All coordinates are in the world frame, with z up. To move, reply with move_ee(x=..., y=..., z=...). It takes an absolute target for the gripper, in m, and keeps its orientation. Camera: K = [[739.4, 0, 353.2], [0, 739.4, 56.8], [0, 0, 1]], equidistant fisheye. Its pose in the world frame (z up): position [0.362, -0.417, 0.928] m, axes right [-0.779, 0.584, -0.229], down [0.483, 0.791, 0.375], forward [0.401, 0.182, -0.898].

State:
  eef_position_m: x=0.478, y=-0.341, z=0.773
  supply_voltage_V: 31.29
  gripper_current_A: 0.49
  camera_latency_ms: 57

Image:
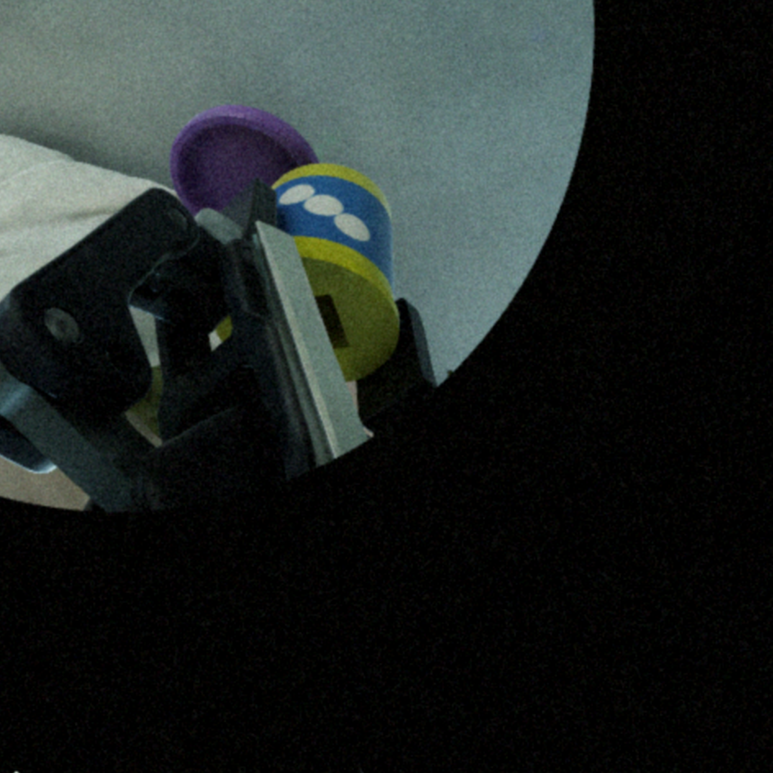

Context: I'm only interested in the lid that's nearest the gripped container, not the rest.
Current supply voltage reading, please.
31.29 V

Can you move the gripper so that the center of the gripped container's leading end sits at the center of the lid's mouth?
move_ee(x=0.500, y=-0.361, z=0.768)
